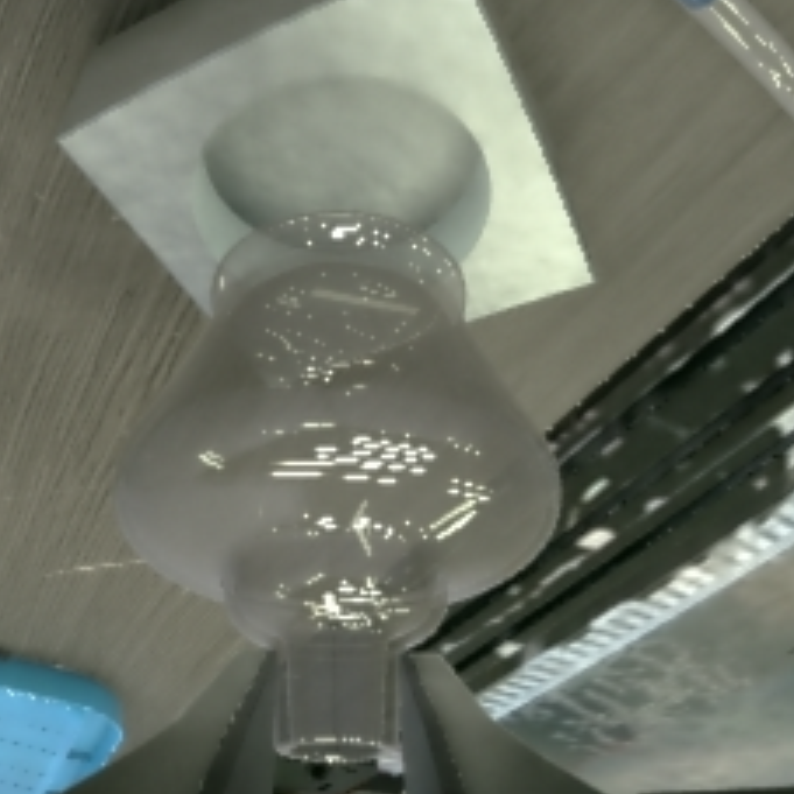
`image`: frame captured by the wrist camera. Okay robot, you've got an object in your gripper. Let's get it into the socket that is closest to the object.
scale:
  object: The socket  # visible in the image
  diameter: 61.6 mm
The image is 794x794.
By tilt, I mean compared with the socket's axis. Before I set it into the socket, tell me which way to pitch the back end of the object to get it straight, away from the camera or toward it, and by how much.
Toward the camera by 10.1°
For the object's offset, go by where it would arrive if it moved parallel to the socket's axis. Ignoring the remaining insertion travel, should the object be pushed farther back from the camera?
No.
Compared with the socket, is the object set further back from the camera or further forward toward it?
Further back
